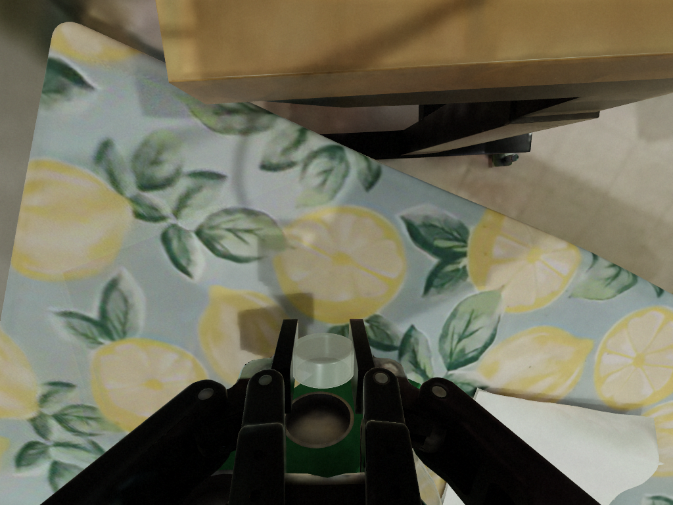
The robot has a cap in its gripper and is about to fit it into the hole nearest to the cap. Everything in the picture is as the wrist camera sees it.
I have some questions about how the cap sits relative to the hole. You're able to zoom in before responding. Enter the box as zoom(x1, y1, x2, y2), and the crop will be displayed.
zoom(210, 305, 410, 505)
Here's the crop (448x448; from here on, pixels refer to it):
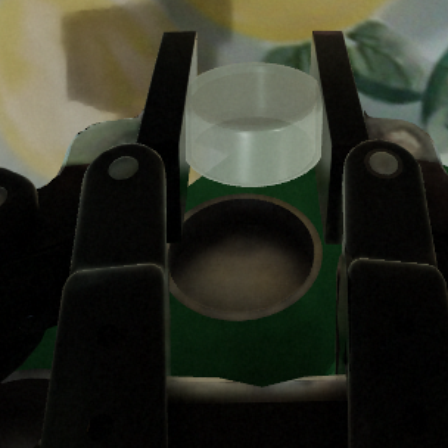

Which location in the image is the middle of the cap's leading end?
(253, 147)

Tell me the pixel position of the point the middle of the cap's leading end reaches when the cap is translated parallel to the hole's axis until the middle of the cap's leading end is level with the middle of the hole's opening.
(253, 264)

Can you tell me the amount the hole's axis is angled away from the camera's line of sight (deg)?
47

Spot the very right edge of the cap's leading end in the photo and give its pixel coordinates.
(324, 145)

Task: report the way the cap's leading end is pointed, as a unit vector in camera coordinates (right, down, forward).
[-0.01, 0.99, 0.14]

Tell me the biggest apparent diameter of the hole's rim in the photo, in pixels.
147

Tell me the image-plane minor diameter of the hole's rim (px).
113

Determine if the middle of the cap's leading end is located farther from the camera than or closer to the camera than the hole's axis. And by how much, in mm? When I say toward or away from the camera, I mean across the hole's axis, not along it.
4 mm closer

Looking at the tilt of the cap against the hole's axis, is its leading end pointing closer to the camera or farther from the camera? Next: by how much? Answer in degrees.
5 deg closer

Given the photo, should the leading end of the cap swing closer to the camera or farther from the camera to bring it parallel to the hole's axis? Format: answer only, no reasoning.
Farther

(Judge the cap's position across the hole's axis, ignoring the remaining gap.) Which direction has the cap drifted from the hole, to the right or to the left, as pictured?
It has drifted to the right.

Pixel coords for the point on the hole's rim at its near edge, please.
(241, 312)

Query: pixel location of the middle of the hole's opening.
(241, 249)
